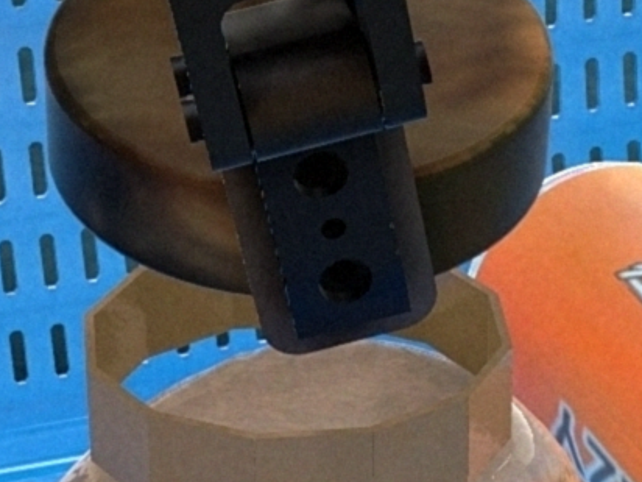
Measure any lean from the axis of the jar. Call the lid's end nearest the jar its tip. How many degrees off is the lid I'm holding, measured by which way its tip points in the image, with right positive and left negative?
-1.6°
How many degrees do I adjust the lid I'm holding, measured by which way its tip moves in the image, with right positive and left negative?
1.6°
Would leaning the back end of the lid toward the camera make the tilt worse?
Yes
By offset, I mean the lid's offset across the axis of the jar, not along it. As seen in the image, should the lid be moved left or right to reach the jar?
Left
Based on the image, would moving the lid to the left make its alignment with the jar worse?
No
